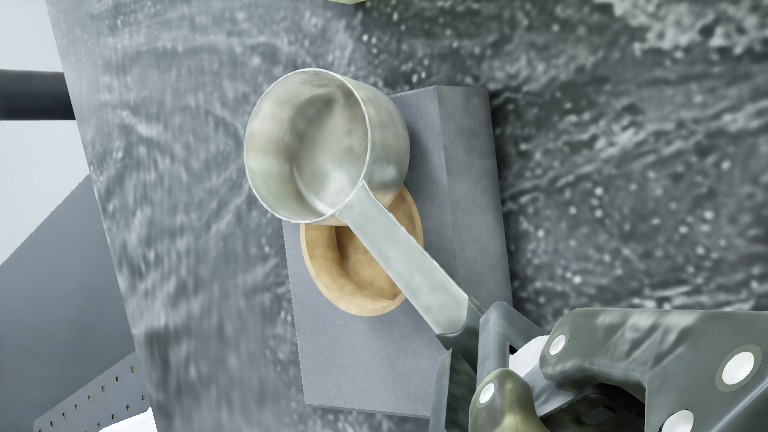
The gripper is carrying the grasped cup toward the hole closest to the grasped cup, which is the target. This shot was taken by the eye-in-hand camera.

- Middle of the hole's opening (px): (357, 237)
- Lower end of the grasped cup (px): (351, 155)
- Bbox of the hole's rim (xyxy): [304, 164, 417, 309]
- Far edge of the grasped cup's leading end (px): (296, 162)
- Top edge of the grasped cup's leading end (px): (347, 87)
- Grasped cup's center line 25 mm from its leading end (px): (301, 144)
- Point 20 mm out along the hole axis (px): (314, 245)
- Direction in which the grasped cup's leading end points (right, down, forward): [0.51, 0.04, 0.86]
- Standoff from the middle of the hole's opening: 9 mm
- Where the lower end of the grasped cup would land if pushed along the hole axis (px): (369, 154)
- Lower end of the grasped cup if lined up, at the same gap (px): (339, 240)

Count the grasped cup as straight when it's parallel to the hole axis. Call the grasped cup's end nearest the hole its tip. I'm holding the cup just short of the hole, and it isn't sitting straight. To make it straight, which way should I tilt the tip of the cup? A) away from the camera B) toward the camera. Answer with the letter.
B

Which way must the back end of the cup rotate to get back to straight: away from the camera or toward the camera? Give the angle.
Away from the camera, 8°

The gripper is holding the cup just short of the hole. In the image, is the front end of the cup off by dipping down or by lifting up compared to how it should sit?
down

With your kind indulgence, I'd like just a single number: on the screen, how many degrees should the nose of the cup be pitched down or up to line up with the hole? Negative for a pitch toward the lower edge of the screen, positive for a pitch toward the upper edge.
+8°

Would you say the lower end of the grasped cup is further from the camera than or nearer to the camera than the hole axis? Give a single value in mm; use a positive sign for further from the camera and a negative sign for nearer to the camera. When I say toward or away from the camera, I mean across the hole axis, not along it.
-9
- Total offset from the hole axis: 27 mm
